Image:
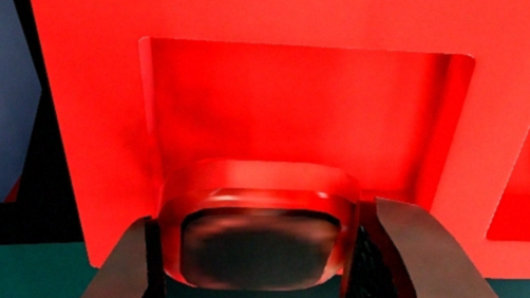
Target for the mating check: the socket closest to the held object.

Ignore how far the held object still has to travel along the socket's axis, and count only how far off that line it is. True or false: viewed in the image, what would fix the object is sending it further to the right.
True

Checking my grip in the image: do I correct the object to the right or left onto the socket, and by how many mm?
Right, 8 mm

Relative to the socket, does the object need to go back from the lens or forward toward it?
Forward toward the lens, 6 mm.

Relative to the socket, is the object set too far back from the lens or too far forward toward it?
Too far back from the lens, 6 mm.

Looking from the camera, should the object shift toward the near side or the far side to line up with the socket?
Near side

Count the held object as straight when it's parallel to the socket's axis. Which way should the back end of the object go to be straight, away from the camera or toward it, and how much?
Toward the camera, 9 degrees.

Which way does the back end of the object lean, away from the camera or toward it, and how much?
Away from the camera, 9 degrees.
